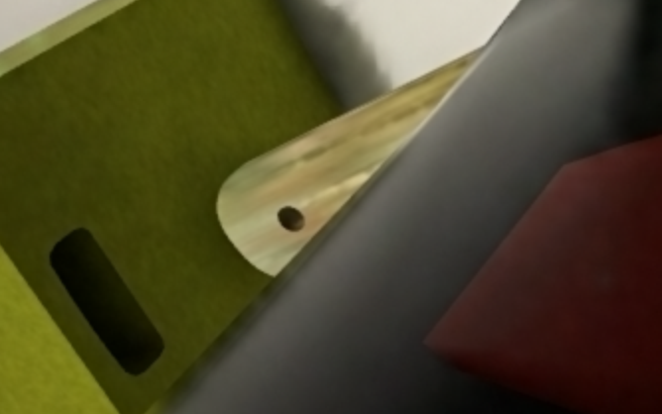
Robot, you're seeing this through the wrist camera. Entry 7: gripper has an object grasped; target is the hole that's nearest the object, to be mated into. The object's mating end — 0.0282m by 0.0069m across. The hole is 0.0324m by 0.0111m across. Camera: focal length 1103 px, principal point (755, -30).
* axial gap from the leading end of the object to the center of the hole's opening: 15.6 mm
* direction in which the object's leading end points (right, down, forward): [-0.85, 0.43, 0.31]
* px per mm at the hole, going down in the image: 5.0
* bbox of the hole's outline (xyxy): [50, 229, 163, 373]
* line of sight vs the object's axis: 44°
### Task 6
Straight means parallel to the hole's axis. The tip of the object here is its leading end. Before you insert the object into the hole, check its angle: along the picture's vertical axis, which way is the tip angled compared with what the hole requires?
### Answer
Down
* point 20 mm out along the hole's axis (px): (181, 282)
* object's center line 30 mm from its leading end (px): (342, 189)
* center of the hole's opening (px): (107, 303)
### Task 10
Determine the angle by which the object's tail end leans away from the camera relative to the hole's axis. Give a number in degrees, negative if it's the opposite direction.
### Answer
-1
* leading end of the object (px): (240, 240)
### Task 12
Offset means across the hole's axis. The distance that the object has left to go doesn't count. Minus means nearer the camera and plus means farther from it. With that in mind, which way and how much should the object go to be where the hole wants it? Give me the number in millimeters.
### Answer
-21.0 mm
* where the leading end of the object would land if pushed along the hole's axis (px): (186, 256)
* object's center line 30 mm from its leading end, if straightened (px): (350, 207)
